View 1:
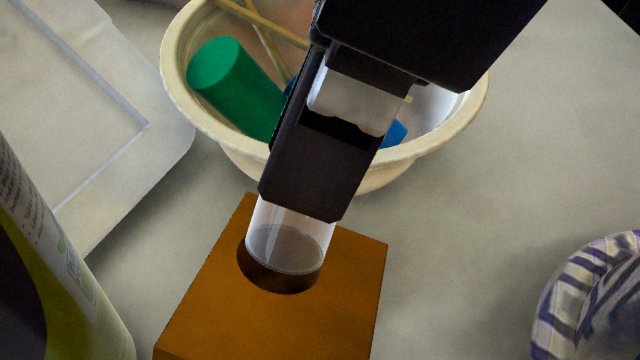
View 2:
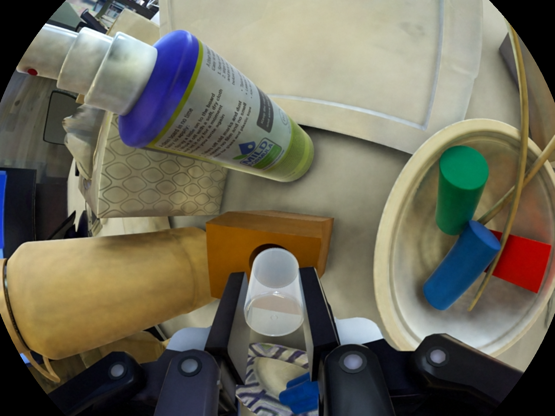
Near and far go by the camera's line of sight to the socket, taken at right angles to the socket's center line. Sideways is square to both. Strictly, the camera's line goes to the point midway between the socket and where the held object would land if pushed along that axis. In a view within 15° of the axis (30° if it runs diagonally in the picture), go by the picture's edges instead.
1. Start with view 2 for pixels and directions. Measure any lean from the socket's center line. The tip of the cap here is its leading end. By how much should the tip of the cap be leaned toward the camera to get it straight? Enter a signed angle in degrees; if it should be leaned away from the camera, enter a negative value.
5°
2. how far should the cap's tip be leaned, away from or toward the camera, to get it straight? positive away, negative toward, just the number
-5°
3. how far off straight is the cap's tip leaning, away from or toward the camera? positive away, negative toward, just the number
+5°
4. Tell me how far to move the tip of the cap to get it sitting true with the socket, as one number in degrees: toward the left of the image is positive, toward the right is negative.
-10°
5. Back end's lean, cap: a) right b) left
a
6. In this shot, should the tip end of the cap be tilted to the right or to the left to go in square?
It should be tilted to the right.
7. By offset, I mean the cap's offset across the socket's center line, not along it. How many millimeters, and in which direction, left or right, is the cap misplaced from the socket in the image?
2.4 mm, right
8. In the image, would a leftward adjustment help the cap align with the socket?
Yes
